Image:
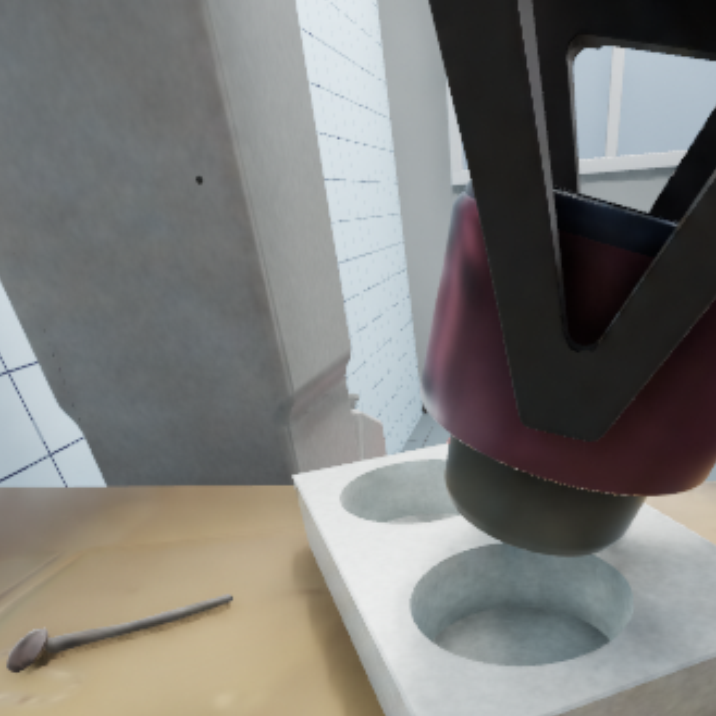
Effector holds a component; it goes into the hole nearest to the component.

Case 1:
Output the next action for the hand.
Tilt the component's top 16° left and 2° away from the camera, pivoting on its lower end. Shift the component 3.0 mm left and 19.5 mm towards the camera. Then guide it straight in.
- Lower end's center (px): (532, 508)
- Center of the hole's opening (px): (519, 594)
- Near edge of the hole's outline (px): (517, 667)
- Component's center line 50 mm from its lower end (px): (605, 298)
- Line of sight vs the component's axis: 64°
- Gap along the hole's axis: 13.9 mm
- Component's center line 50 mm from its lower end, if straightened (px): (536, 289)
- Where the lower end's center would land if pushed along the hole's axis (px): (531, 555)
